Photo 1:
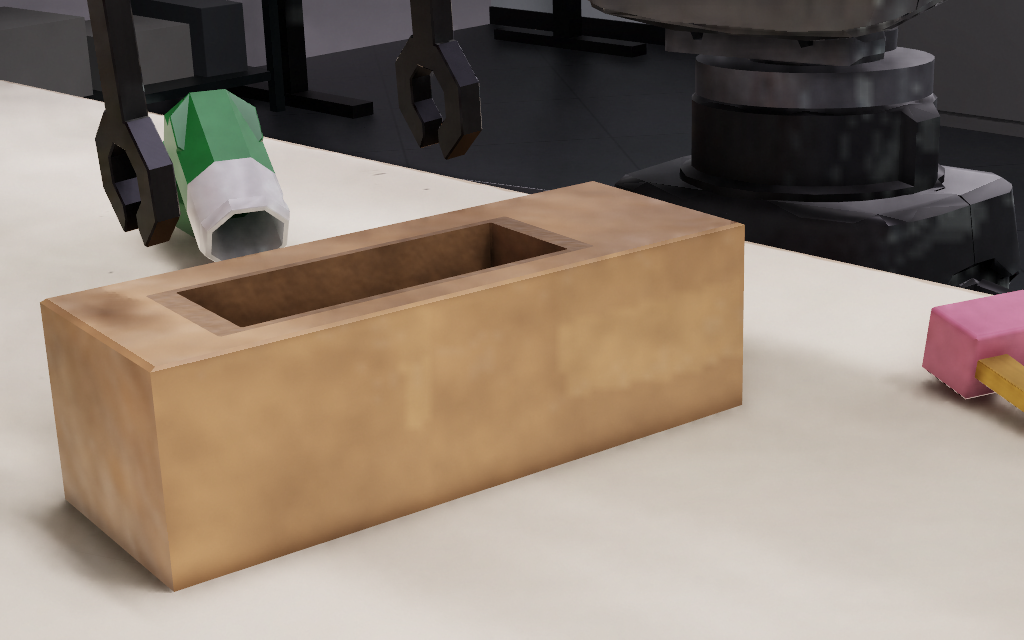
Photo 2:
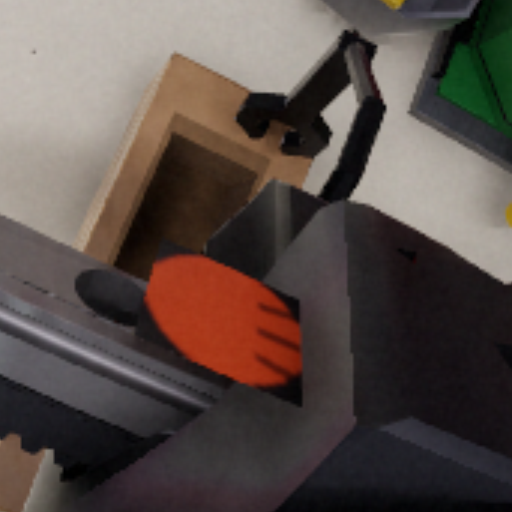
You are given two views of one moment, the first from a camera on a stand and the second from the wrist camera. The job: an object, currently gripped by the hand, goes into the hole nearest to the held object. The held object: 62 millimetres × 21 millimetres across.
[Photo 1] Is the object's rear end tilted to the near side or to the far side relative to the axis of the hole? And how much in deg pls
near side, 7°
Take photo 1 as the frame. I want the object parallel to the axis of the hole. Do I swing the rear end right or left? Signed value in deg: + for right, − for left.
2
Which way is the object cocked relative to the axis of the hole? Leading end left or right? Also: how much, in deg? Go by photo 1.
right, 2°
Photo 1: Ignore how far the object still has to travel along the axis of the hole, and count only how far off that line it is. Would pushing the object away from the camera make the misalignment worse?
Yes
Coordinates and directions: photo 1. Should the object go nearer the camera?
Yes
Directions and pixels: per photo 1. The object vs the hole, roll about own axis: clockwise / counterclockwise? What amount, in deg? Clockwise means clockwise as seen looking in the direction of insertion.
clockwise, 1°
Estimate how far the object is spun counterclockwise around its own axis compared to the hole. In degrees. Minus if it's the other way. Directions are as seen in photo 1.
-1
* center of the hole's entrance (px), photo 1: (377, 270)
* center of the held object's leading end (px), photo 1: (302, 191)
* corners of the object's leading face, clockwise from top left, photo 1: (119, 229), (434, 140), (470, 156), (149, 250)
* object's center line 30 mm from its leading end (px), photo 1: (281, 20)
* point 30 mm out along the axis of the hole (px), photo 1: (367, 99)
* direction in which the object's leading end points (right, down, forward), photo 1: [0.06, 0.90, 0.43]
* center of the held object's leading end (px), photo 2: (225, 246)
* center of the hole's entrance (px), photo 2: (164, 272)
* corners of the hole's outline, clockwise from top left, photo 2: (173, 131), (258, 173), (156, 416), (63, 376)
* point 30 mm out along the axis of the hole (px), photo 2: (195, 264)
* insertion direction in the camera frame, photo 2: [-0.29, 0.15, 0.95]
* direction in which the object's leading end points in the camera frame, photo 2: [-0.25, 0.26, 0.93]
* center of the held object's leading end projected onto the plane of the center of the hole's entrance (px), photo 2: (208, 251)
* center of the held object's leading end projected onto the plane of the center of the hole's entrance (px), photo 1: (307, 270)
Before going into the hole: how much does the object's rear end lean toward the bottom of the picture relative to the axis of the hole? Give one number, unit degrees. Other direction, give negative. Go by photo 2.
-7
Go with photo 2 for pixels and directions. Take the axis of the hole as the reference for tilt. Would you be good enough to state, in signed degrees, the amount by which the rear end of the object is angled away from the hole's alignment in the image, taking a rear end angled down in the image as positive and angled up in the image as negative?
-7°
